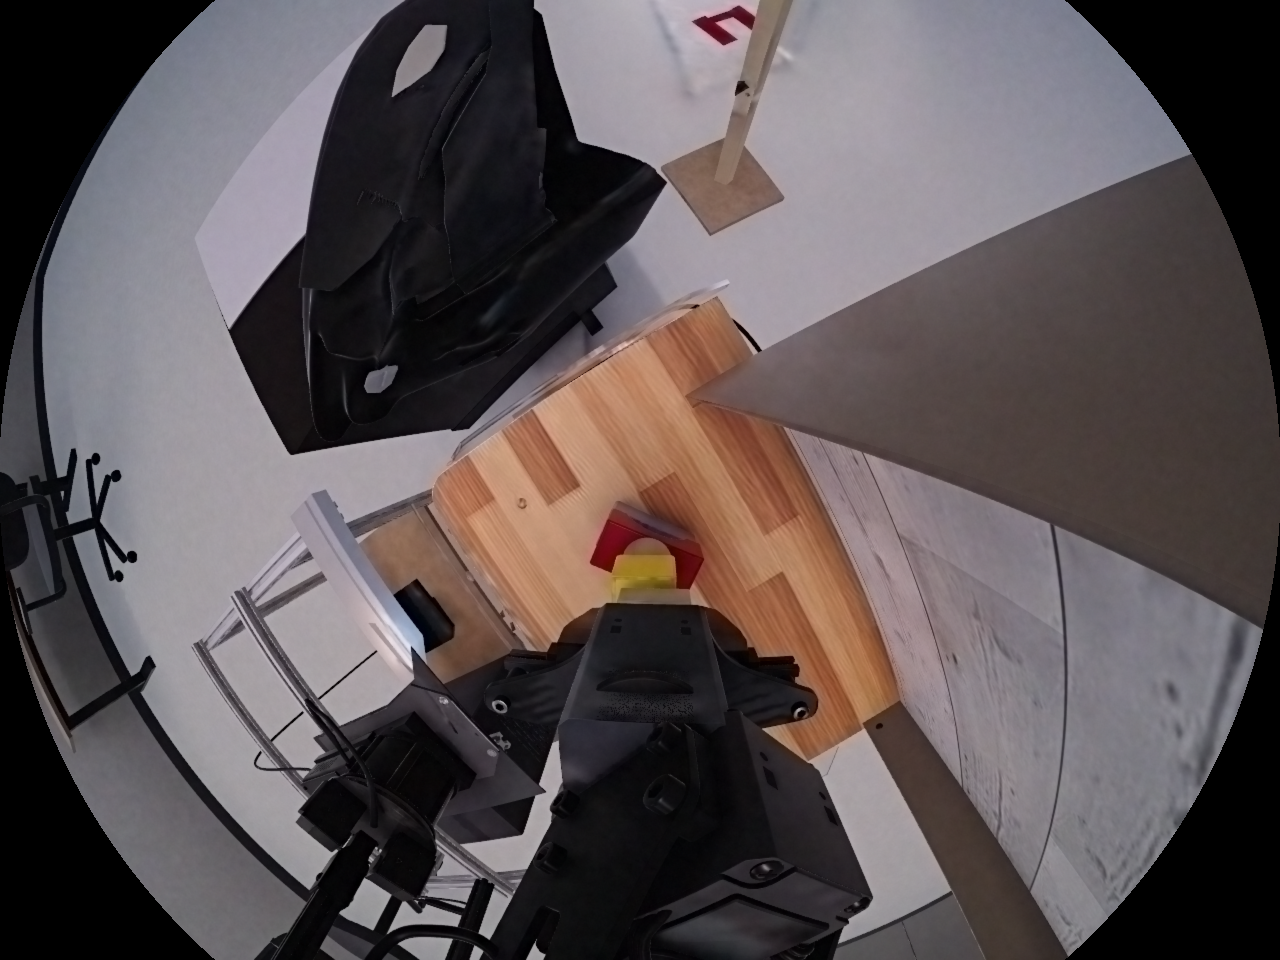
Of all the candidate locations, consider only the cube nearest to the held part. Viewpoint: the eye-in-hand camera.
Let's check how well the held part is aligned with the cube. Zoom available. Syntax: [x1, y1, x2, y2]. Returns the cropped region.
[580, 550, 720, 690]
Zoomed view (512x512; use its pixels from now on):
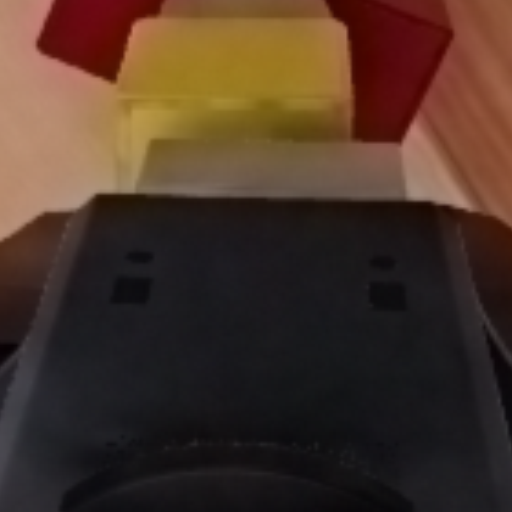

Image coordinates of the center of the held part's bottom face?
[271, 250]

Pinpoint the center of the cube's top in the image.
[230, 213]

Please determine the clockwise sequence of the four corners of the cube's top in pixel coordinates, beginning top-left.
[113, 98], [350, 104], [341, 319], [116, 312]

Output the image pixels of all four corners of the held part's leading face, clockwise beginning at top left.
[147, 135], [400, 140], [389, 357], [149, 351]

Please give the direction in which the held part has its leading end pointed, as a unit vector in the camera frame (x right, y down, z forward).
[0.04, -0.15, 0.99]

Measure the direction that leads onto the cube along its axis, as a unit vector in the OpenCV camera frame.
[0.05, -0.17, 0.98]

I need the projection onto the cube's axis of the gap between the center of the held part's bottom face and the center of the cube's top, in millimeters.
3.4

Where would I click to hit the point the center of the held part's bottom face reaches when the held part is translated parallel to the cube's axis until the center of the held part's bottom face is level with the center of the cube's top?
[272, 238]

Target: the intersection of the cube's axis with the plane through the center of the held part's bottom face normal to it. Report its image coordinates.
[229, 225]

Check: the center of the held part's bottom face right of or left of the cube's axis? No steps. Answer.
right

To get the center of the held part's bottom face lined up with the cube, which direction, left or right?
left

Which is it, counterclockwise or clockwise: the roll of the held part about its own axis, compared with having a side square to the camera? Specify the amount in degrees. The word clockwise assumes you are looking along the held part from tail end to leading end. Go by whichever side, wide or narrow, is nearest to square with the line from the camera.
1 deg counterclockwise

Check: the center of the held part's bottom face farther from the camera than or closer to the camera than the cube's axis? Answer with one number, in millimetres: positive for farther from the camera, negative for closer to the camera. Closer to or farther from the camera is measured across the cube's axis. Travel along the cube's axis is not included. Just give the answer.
3.1

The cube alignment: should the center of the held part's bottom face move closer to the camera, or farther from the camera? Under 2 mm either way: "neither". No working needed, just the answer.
closer
